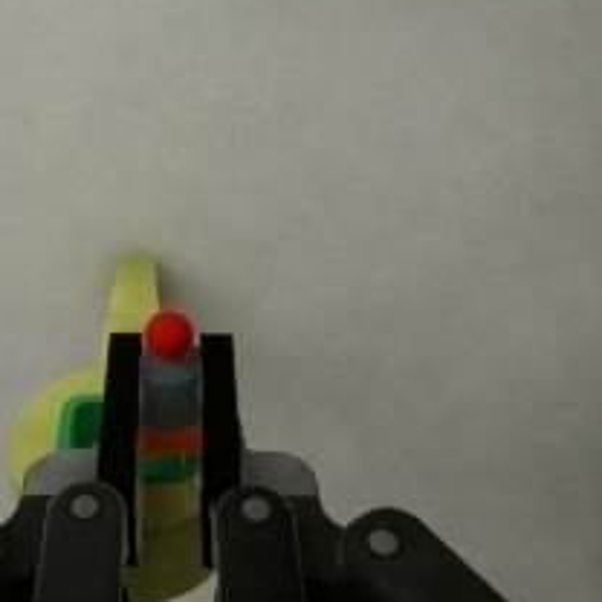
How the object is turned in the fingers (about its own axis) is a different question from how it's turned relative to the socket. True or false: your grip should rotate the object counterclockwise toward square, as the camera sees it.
False
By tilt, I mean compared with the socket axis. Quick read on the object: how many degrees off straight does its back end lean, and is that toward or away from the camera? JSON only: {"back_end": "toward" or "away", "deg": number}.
{"back_end": "toward", "deg": 3.7}
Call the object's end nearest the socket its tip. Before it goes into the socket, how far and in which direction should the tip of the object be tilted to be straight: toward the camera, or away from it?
3.7° toward the camera
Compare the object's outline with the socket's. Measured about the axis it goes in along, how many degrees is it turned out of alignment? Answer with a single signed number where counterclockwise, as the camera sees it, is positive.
+5.0 degrees
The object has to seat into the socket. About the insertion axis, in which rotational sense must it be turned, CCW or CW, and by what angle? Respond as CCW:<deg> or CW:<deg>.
CW:5.0
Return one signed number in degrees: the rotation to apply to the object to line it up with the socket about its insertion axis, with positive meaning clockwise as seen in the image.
5.0
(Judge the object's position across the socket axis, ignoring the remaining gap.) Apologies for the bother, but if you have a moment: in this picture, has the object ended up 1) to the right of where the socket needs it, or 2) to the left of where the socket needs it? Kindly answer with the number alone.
1
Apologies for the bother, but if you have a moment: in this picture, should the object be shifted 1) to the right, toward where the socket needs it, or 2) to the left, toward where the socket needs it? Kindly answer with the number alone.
2
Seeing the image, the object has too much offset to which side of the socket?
The right
